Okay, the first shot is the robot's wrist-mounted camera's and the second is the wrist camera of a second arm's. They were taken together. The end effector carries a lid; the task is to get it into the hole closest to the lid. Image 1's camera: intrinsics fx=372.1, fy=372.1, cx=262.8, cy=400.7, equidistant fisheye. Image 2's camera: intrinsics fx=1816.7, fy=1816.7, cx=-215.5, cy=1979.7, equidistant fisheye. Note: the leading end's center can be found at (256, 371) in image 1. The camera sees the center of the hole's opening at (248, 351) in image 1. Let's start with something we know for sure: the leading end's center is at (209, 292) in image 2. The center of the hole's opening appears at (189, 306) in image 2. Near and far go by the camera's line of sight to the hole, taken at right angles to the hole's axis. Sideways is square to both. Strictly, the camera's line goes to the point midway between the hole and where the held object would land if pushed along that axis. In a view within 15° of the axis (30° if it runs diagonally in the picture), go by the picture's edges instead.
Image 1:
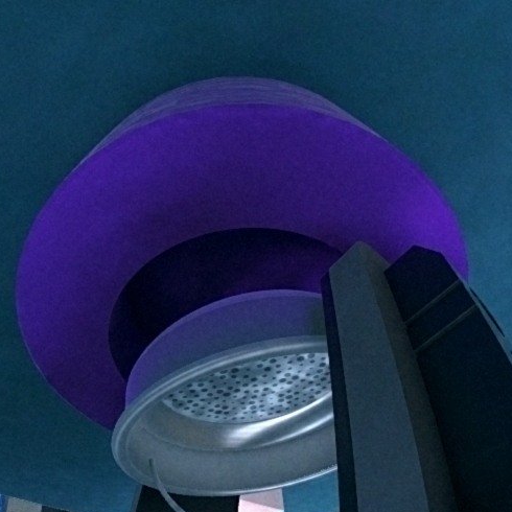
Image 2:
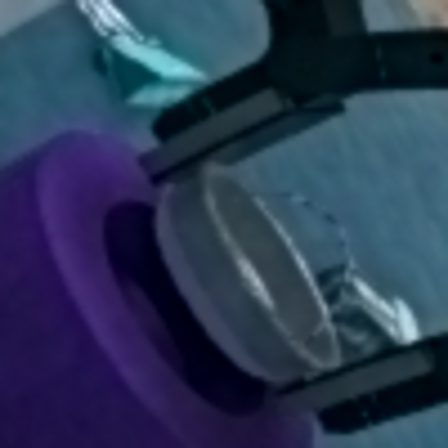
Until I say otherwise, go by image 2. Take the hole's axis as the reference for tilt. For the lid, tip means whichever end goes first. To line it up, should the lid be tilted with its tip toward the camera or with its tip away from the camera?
Tilt it 7° with its tip away from the camera.
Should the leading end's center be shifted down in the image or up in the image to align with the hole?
Down
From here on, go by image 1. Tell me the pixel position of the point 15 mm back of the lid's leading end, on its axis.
(273, 444)
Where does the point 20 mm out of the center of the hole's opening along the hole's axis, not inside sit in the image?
(256, 443)
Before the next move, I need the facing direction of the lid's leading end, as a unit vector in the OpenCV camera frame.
[-0.19, -0.85, 0.50]
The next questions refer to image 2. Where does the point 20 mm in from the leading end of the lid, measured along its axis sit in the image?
(298, 257)
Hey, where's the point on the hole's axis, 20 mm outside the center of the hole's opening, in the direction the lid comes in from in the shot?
(272, 271)
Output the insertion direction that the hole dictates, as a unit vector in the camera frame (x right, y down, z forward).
[-0.68, -0.12, 0.72]
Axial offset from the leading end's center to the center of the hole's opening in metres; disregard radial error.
0.005 m
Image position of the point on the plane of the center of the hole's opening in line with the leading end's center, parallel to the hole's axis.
(188, 302)
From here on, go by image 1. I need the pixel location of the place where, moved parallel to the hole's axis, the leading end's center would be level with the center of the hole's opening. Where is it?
(254, 350)
